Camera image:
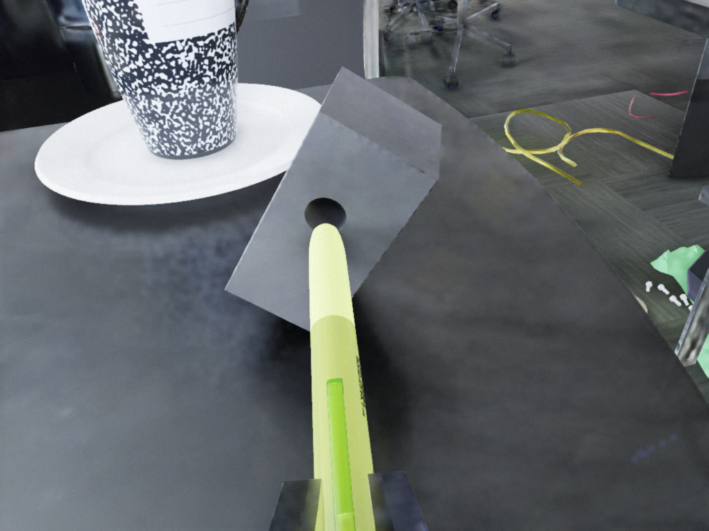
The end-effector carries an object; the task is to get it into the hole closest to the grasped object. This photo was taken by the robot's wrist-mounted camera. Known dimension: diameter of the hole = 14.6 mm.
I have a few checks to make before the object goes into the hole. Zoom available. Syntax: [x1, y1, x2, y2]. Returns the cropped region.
[250, 150, 390, 290]
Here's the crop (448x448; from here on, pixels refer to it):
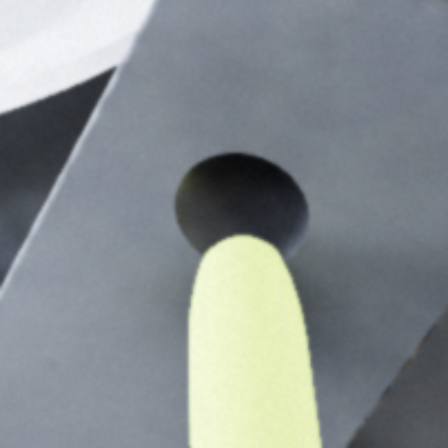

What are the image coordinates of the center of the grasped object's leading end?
(241, 267)

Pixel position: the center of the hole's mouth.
(241, 213)

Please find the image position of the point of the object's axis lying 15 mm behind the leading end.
(247, 346)

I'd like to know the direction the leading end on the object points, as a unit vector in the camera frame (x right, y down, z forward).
[-0.08, -0.58, 0.81]

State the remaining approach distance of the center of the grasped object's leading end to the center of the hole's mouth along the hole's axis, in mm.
2.1 mm

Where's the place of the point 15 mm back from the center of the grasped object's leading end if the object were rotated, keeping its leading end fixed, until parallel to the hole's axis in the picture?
(215, 346)

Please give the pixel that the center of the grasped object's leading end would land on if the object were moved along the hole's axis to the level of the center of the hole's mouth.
(245, 256)

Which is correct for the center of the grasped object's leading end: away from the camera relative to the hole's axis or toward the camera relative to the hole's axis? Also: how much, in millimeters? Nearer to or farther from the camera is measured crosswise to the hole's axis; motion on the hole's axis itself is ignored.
away, 5.2 mm

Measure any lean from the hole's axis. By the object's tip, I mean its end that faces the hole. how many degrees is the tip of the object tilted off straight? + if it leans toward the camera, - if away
-4.3°

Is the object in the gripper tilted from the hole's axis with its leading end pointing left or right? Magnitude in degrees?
left, 11.8 degrees

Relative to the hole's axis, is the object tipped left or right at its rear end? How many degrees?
right, 11.8 degrees

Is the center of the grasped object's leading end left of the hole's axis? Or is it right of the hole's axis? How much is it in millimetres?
right, 1.9 mm
